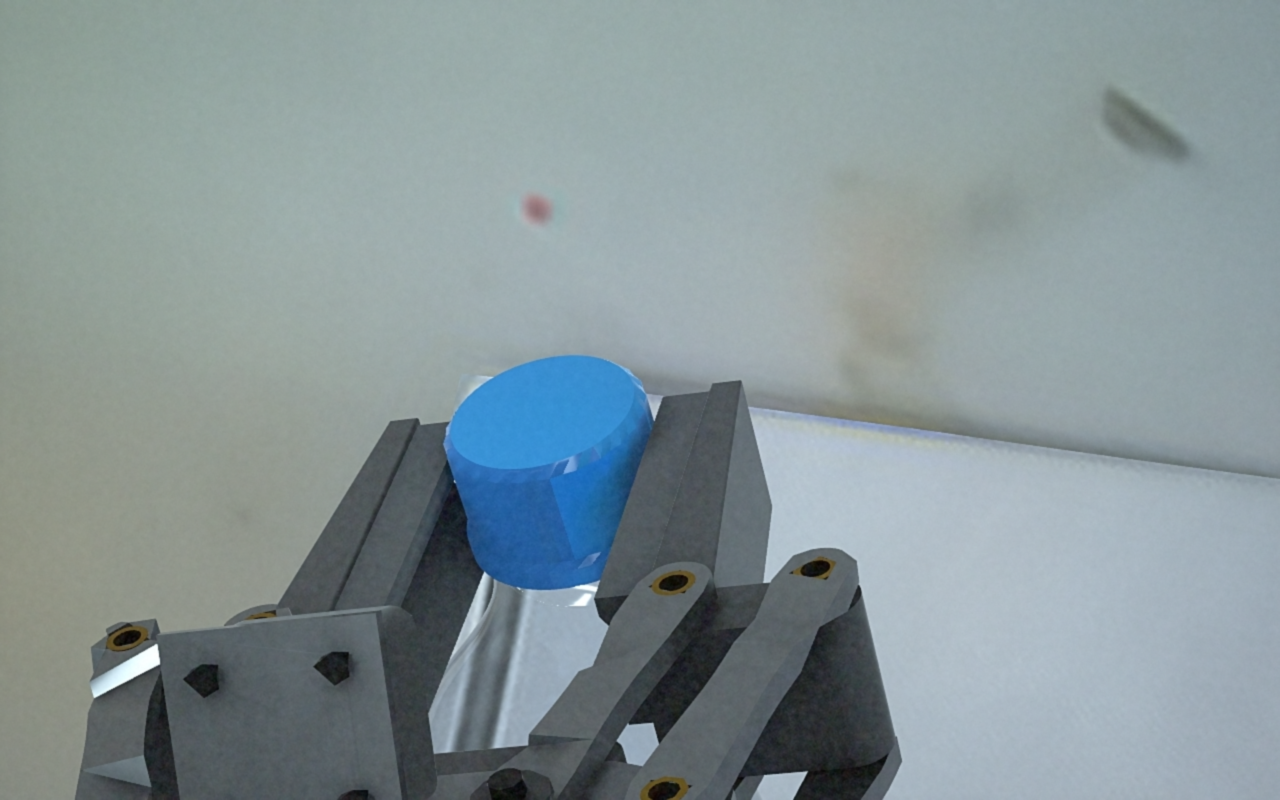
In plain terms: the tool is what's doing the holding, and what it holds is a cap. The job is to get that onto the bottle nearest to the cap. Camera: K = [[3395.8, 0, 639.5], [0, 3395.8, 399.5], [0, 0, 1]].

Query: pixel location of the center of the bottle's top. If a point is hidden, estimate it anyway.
(578, 551)
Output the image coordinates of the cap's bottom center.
(576, 521)
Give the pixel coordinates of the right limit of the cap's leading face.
(681, 500)
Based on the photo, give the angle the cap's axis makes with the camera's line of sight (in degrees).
55
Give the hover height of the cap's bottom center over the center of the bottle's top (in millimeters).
6
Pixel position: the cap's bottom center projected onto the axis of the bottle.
(579, 519)
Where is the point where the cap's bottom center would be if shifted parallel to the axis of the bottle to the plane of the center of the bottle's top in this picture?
(576, 553)
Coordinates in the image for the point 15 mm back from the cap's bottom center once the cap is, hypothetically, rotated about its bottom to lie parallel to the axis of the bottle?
(577, 441)
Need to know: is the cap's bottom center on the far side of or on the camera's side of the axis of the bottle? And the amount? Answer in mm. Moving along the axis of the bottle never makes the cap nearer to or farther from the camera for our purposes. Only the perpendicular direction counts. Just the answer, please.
0 mm
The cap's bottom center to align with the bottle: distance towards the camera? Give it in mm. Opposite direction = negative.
0
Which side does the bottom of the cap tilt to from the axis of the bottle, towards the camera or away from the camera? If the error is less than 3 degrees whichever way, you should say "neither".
neither
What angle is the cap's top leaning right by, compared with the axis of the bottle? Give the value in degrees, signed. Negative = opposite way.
-15
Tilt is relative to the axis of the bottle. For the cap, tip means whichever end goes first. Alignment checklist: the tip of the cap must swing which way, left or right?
left
